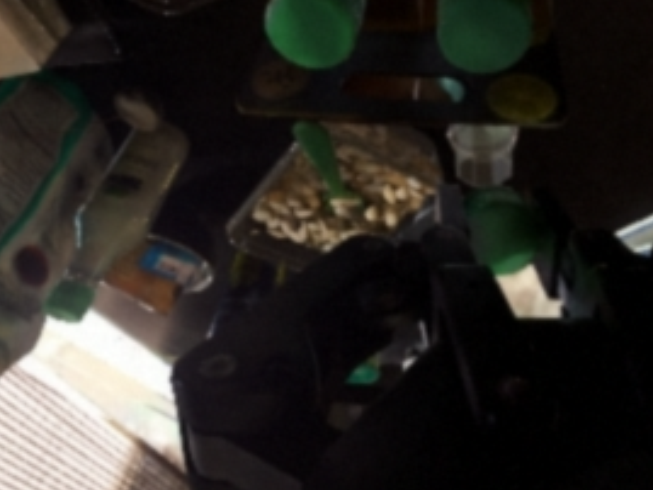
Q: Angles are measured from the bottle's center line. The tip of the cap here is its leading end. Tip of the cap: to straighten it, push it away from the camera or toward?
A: Toward

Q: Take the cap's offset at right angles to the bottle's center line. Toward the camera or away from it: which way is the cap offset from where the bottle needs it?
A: Away

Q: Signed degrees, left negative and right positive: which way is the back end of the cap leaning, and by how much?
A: +8.2°

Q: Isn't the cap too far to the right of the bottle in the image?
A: Yes

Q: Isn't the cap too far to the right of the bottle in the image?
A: Yes

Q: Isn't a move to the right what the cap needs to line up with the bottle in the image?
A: No
